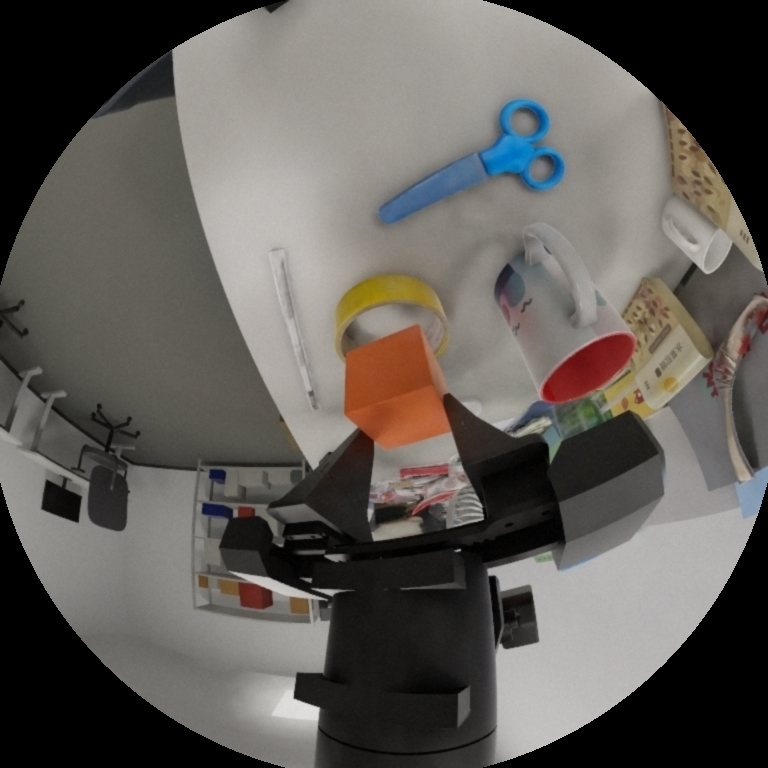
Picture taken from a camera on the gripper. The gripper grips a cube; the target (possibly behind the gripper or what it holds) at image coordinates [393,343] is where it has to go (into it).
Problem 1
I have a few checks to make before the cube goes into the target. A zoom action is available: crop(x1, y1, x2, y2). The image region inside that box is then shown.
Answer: crop(300, 210, 570, 480)
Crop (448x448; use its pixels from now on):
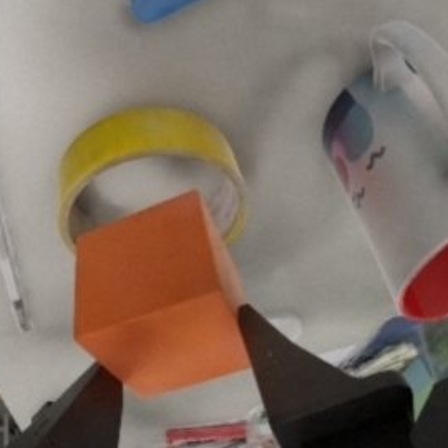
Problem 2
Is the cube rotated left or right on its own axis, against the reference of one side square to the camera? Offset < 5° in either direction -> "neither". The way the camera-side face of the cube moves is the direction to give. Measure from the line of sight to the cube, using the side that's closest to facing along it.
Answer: Left
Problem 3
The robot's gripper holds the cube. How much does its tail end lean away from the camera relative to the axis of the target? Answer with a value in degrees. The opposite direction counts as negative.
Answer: -6
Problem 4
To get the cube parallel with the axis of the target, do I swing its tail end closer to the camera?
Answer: No
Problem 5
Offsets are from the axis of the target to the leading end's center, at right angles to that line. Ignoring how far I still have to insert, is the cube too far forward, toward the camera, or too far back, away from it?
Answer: It's too far forward.
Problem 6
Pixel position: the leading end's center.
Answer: [161, 254]
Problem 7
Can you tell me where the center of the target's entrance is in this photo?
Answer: [155, 221]
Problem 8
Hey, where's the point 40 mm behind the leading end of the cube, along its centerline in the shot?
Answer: [172, 336]
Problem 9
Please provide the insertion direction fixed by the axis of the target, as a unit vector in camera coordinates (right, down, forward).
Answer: [-0.11, -0.83, 0.55]
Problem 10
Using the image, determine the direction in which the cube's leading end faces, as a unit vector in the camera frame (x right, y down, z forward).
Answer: [-0.07, -0.77, 0.63]
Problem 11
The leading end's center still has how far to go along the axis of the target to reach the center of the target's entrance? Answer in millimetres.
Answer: 27 mm
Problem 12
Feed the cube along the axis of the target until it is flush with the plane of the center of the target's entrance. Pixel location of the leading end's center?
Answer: [153, 207]
